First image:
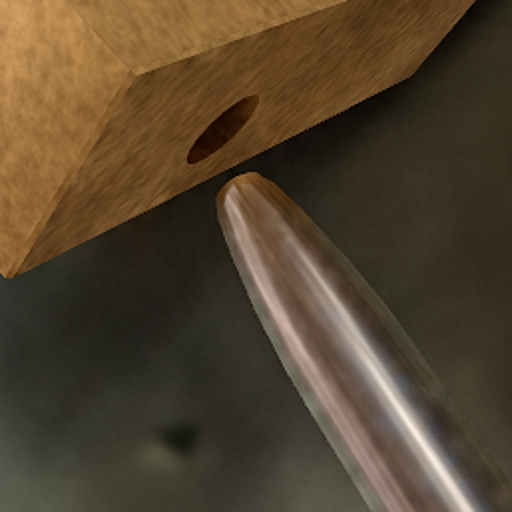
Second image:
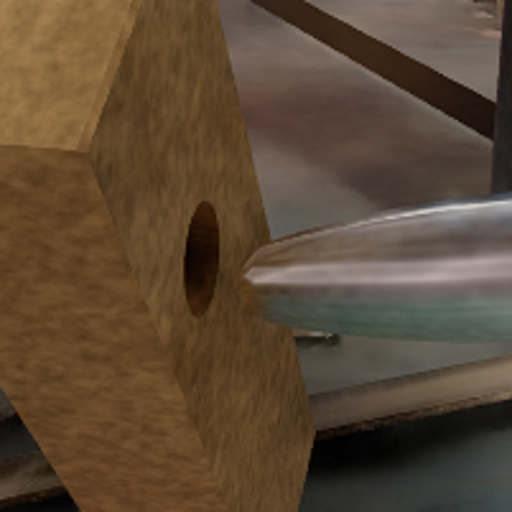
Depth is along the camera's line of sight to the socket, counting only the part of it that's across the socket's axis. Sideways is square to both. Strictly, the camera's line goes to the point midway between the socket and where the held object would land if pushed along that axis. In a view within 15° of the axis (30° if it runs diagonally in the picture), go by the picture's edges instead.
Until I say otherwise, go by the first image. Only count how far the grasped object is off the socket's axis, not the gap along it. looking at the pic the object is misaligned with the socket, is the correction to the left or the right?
to the right
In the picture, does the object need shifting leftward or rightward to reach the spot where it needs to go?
It needs shifting rightward.
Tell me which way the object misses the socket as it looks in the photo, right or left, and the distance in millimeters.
Left, 3.8 millimeters
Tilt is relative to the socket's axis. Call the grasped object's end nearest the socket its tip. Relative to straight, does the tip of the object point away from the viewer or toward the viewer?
away
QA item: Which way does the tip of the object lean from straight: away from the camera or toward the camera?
The tip leans 11° away from the camera.
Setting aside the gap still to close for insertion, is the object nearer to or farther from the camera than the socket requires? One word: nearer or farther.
farther
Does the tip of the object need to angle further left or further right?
Further left
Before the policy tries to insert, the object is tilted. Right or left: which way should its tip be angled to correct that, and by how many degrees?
Left, 9 degrees
